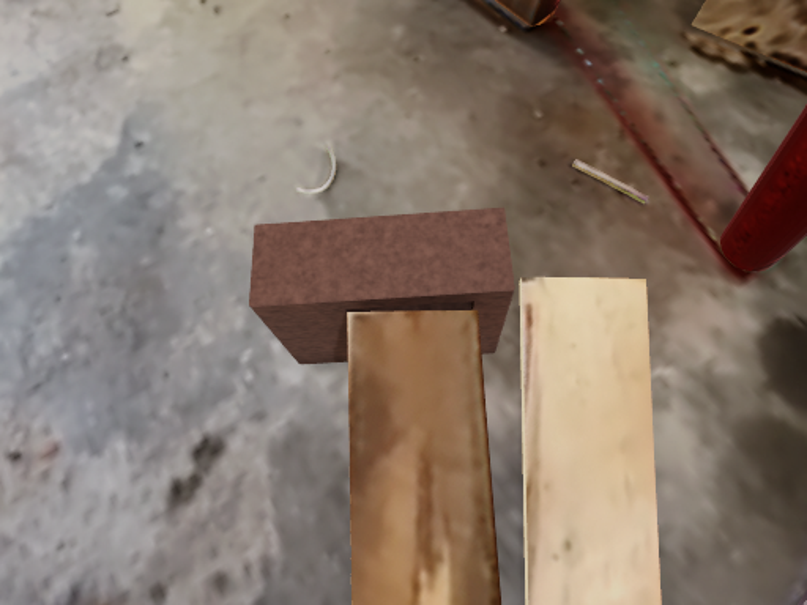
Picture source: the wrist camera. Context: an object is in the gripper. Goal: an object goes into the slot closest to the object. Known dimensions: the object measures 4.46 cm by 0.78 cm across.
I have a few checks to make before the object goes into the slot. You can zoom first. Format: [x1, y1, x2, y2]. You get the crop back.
[220, 175, 650, 605]
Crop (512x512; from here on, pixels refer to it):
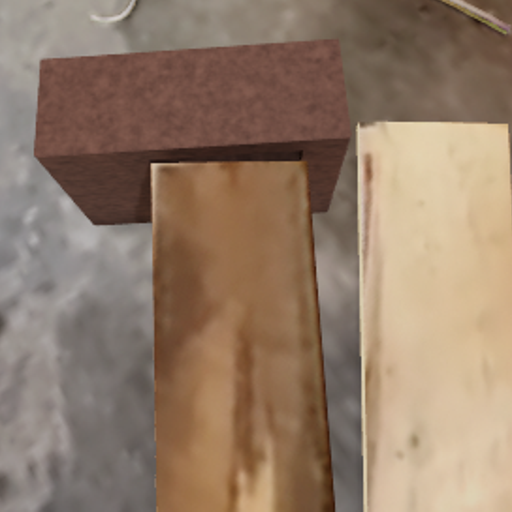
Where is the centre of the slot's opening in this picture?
[226, 160]
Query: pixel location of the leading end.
[229, 164]
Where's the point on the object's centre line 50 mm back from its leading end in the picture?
[237, 342]
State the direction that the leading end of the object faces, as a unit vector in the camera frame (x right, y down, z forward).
[-0.04, -0.92, 0.38]
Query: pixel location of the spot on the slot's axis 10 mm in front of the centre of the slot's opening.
[227, 192]
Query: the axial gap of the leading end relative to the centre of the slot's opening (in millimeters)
3.8 mm
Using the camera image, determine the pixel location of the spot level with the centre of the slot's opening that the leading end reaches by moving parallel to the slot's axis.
[228, 152]
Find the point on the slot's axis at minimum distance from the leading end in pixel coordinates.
[226, 172]
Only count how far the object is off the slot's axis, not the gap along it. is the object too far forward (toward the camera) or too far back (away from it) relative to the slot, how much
too far forward, 6.5 mm
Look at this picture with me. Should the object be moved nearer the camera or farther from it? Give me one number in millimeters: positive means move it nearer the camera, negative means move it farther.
-6.5 mm
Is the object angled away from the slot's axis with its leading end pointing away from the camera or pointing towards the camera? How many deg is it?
0 degrees
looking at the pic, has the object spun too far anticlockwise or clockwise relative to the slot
clockwise
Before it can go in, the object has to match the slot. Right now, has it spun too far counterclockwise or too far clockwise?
clockwise
